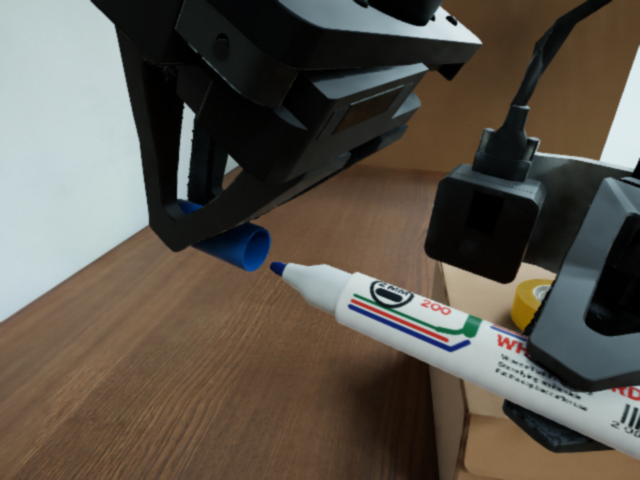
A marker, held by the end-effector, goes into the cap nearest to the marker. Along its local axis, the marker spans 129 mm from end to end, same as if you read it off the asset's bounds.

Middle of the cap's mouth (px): [256, 249]
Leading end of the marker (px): [270, 264]
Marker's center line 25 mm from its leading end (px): [340, 293]
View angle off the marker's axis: 60°
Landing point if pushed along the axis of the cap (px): [247, 255]

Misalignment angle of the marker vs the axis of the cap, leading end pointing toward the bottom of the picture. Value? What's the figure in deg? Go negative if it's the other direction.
0

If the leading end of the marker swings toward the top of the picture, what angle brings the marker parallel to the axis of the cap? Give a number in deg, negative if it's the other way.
0

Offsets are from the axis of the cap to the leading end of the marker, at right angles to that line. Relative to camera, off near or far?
Near

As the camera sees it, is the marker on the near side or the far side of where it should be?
the near side
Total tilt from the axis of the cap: 0°
